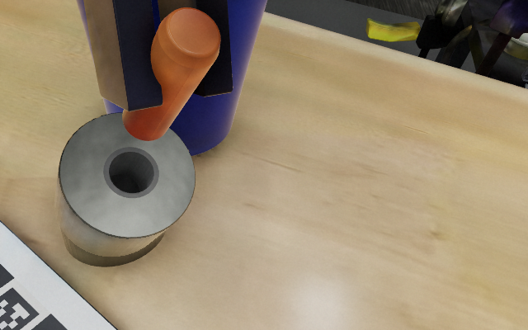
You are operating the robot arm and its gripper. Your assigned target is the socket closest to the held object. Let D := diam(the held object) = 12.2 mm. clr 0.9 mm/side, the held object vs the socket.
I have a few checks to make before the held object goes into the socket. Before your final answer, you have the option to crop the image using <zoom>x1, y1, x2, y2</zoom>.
<zoom>50, 0, 280, 230</zoom>
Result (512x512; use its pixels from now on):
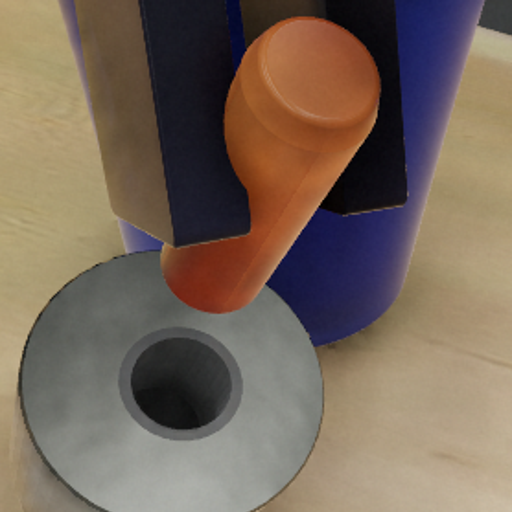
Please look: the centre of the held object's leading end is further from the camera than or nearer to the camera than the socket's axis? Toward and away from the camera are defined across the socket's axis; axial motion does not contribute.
further
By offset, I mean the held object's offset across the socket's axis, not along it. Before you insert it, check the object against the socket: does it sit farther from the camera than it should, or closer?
Farther
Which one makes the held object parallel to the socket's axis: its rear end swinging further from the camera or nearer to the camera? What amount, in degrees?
1° further
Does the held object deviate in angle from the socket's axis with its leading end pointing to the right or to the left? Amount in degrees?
1° left
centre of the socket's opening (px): (182,383)
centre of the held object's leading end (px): (212,268)
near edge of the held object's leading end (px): (189,309)
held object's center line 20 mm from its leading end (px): (254,191)
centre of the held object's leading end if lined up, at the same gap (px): (228,304)
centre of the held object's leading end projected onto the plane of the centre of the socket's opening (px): (169,353)
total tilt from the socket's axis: 1°
